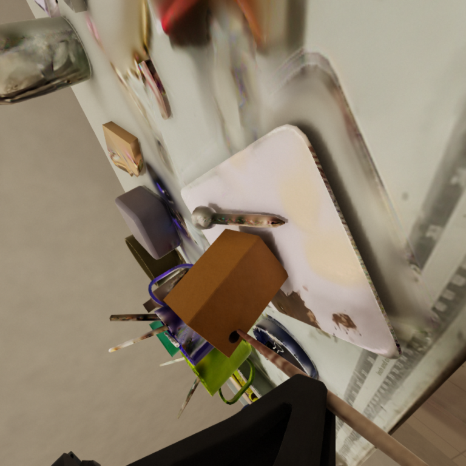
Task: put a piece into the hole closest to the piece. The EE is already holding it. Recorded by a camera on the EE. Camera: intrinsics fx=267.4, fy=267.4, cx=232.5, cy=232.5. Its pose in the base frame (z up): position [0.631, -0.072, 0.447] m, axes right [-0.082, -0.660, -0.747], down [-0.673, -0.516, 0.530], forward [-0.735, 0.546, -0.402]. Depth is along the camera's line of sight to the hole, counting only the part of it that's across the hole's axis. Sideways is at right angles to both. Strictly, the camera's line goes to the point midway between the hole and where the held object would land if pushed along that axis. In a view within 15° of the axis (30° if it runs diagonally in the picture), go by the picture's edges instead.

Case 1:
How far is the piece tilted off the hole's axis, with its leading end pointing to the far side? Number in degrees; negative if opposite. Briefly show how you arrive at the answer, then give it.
Leading end at (237, 330)
50 mm back along its center line: (280, 362)
If it were straight, that would be at (291, 372)
The difference has a component of 12.6 px to the near side
At about 1.26 px/mm, that's 12.6 / 1.26 = 10.0 mm
Its tail end leans asin(10.0 / 50) = 12° that way, so its leading end points to the far side
=> 12

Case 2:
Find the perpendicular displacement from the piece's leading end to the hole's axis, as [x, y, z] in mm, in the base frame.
[-3.3, -1.8, 3.8]

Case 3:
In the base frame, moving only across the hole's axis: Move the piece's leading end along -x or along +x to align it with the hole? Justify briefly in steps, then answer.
Move toward the bottom of the picture ≈ 4.8 mm, along [-0.25, -0.14, 0.96]
Move to the far side ≈ 2.5 mm, along [-0.84, -0.46, -0.29]
x: 4.8 × -0.25 + 2.5 × -0.84 = -3.3 mm
=> -x

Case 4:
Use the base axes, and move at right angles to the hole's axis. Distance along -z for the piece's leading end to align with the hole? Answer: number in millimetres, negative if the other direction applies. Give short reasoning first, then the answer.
Move toward the bottom of the picture ≈ 4.8 mm, along [-0.25, -0.14, 0.96]
Move to the far side ≈ 2.5 mm, along [-0.84, -0.46, -0.29]
z: 4.8 × 0.96 + 2.5 × -0.29 = 3.9 mm
=> -3.9

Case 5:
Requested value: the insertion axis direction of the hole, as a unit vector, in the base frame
[-0.48, 0.88, 0.00]

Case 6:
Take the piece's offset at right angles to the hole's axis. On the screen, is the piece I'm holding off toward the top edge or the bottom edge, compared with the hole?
top

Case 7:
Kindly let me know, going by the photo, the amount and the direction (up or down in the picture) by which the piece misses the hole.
Up, 4.8 mm
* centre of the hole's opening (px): (234, 336)
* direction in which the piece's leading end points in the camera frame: [-0.41, 0.00, 0.91]
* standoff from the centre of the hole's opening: 1.5 mm
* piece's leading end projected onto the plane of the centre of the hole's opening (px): (236, 329)
